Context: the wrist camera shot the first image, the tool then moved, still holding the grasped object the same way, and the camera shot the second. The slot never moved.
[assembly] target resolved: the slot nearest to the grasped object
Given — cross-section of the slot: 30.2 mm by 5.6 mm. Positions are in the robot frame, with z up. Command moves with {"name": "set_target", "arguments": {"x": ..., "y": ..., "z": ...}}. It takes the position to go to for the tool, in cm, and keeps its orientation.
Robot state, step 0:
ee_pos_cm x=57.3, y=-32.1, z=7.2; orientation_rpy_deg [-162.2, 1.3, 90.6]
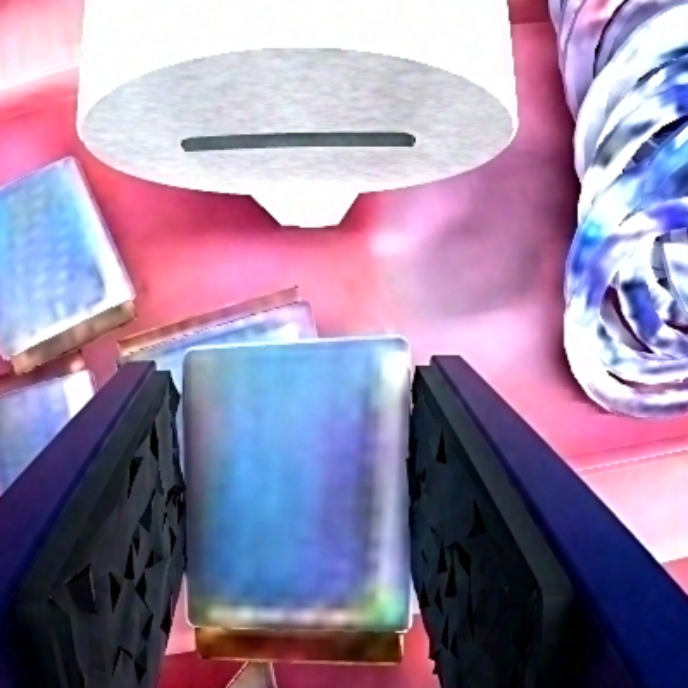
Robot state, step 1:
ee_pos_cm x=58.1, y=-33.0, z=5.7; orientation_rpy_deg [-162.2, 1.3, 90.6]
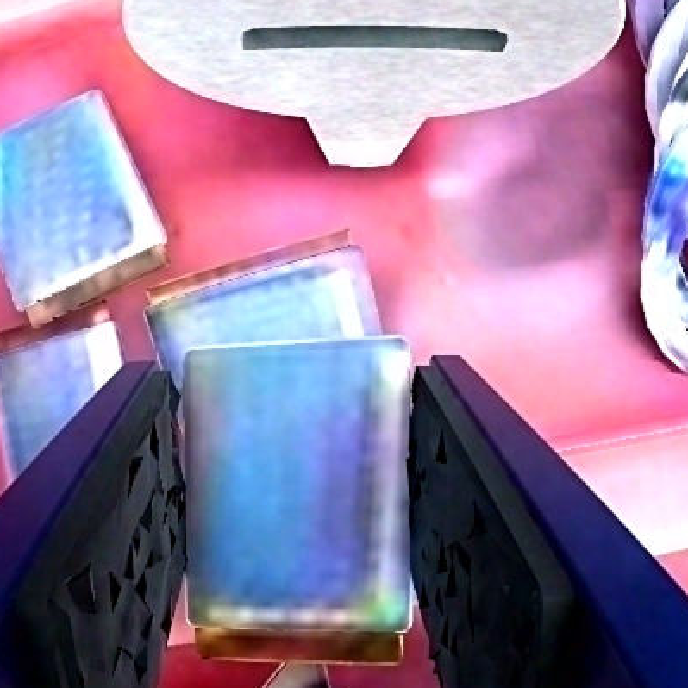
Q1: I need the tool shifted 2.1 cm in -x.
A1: {"name": "set_target", "arguments": {"x": 56.0, "y": -33.0, "z": 5.7}}

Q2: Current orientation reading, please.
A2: [-162.2, 1.3, 90.6]

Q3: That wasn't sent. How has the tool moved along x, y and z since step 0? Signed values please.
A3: x=0.8, y=-0.9, z=-1.5
